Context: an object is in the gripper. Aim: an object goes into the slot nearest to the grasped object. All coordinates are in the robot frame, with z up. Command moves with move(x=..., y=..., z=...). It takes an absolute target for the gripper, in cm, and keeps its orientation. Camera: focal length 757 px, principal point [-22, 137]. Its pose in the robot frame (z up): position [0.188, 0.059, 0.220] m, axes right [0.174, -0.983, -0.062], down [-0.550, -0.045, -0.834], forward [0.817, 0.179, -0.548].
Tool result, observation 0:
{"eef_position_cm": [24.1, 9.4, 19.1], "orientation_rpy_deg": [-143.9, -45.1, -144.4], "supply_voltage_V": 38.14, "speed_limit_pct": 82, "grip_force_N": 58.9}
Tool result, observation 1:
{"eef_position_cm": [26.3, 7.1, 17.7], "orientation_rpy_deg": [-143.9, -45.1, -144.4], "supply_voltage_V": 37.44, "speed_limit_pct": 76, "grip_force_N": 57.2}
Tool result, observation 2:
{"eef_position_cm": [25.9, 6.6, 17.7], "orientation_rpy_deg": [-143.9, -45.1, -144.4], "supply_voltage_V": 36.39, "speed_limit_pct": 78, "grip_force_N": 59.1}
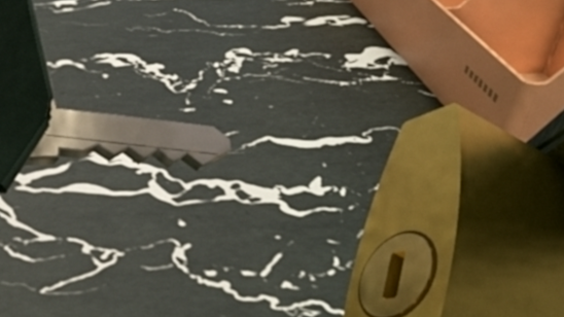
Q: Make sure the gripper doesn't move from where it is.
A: move(x=25.9, y=6.6, z=17.7)

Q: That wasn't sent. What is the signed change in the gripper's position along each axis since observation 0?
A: [1.8, -2.8, -1.4]

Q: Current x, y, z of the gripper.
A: [25.9, 6.6, 17.7]

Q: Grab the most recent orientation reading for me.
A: [-143.9, -45.1, -144.4]

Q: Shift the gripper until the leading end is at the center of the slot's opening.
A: move(x=25.8, y=4.5, z=16.0)
